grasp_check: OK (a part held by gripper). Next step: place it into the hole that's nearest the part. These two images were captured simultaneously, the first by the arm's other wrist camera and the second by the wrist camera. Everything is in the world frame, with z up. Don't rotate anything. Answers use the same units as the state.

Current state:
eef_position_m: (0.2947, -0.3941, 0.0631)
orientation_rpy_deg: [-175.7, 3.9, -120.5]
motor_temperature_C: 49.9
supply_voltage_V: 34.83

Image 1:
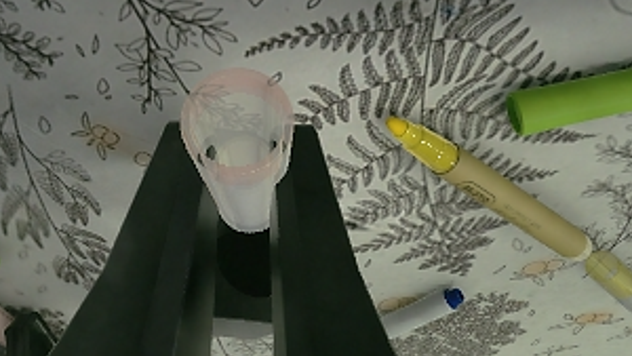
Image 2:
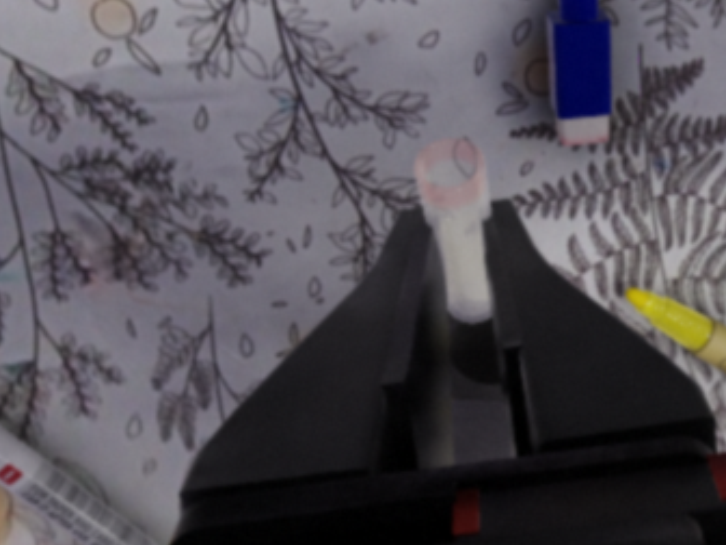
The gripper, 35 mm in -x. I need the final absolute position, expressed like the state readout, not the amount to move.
(0.2597, -0.3941, 0.0631)
